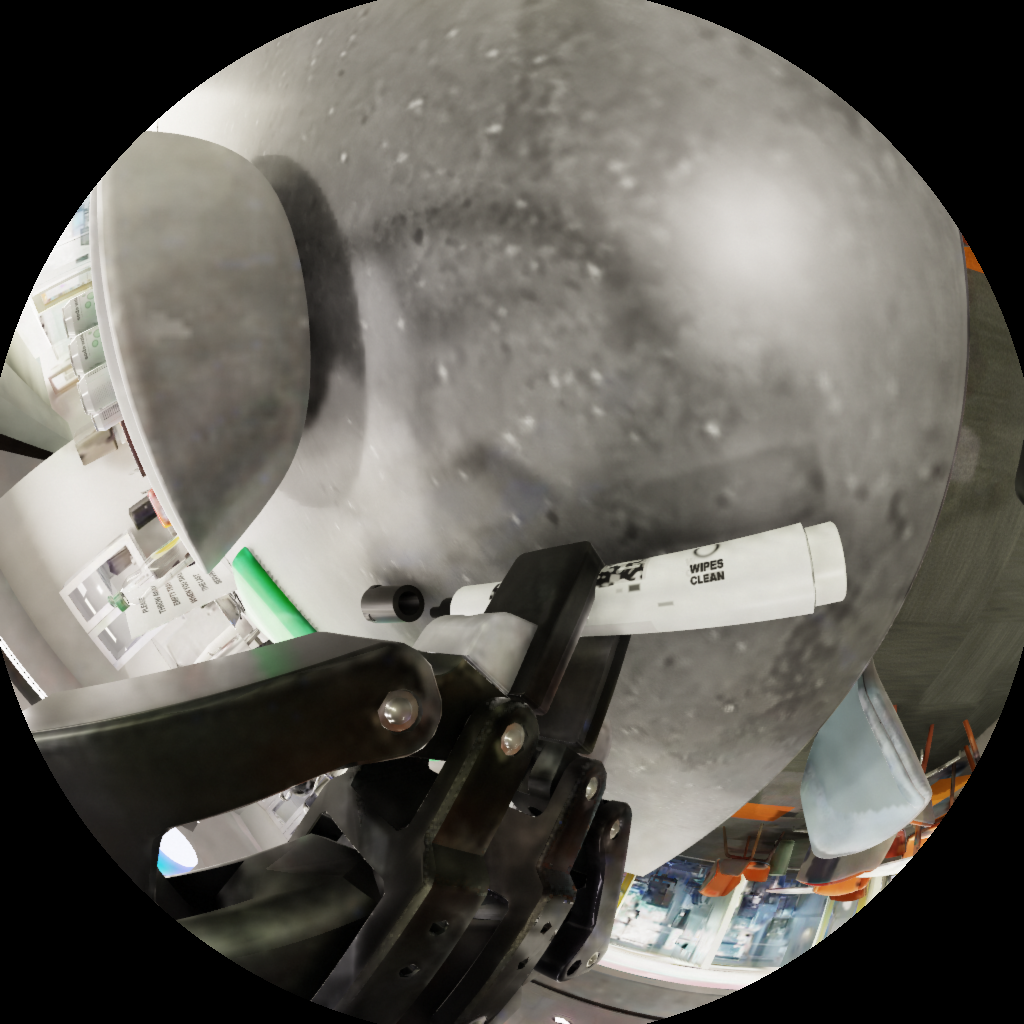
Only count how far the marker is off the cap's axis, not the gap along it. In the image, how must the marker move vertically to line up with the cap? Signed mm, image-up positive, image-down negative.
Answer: +3.8 mm
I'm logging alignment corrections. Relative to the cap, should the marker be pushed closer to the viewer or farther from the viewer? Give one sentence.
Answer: It should be pushed farther from the viewer.
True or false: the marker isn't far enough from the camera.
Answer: True
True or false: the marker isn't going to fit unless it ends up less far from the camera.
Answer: False
